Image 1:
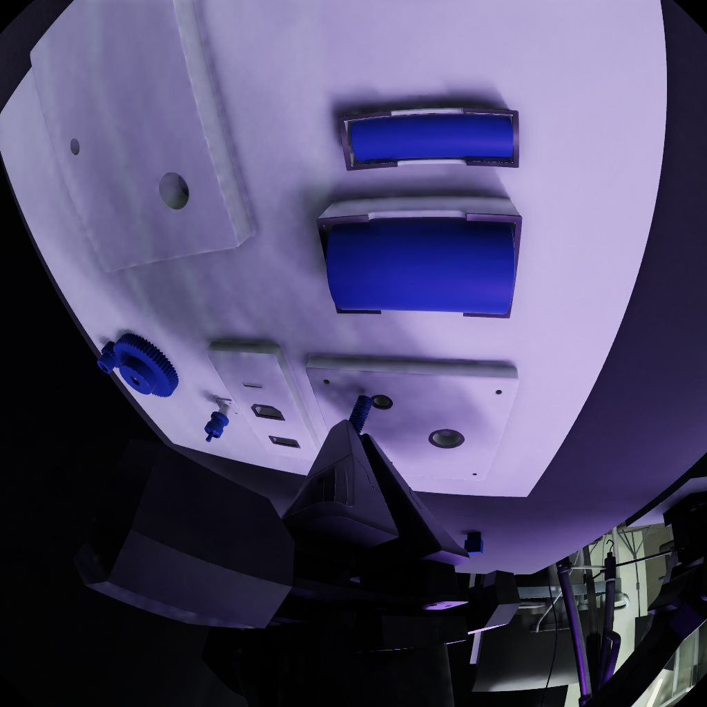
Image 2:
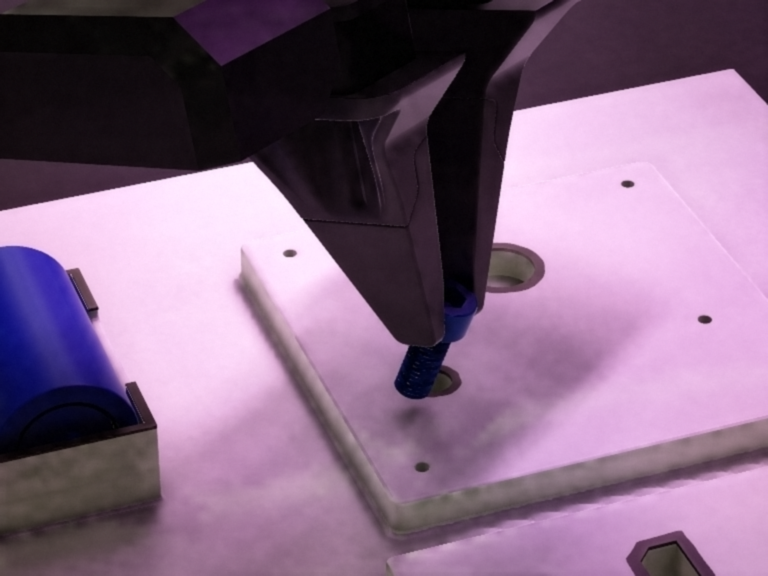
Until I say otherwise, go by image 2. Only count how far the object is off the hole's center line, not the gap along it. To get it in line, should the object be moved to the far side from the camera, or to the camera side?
To the far side from the camera, 9.1 mm.
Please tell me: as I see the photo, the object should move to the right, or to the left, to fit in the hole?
To the right
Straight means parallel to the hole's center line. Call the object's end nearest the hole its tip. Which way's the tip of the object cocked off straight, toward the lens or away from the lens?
Away
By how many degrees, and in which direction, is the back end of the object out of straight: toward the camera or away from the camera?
6°, toward the camera
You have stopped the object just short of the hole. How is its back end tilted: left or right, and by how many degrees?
Right, 17°
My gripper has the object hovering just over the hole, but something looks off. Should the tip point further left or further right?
Further right.
